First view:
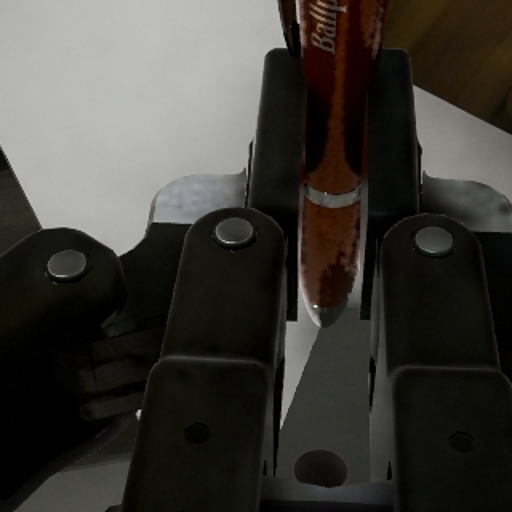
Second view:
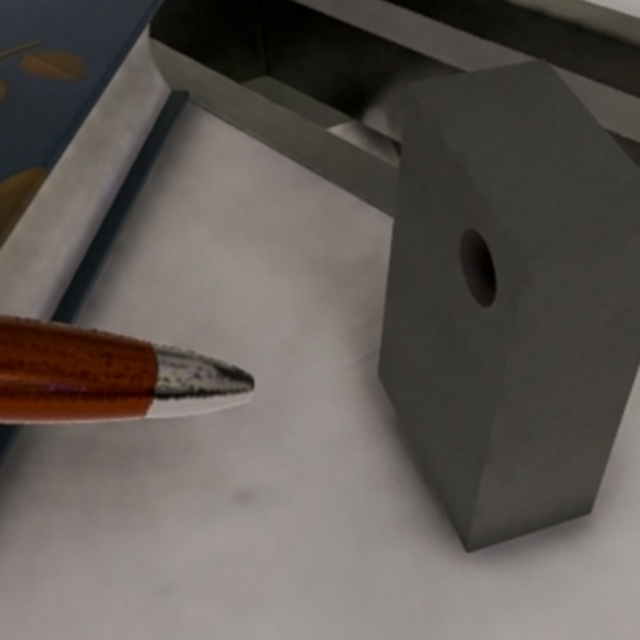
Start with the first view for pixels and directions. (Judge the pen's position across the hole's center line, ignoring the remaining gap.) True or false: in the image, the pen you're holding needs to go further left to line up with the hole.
False

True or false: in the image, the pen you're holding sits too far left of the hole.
True

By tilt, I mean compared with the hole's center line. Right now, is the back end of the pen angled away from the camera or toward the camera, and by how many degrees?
Toward the camera, 22 degrees

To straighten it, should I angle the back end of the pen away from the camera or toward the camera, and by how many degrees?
Away from the camera, 22 degrees

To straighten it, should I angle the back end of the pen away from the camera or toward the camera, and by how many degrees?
Away from the camera, 22 degrees

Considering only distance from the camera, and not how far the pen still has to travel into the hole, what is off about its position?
It is too far from the camera
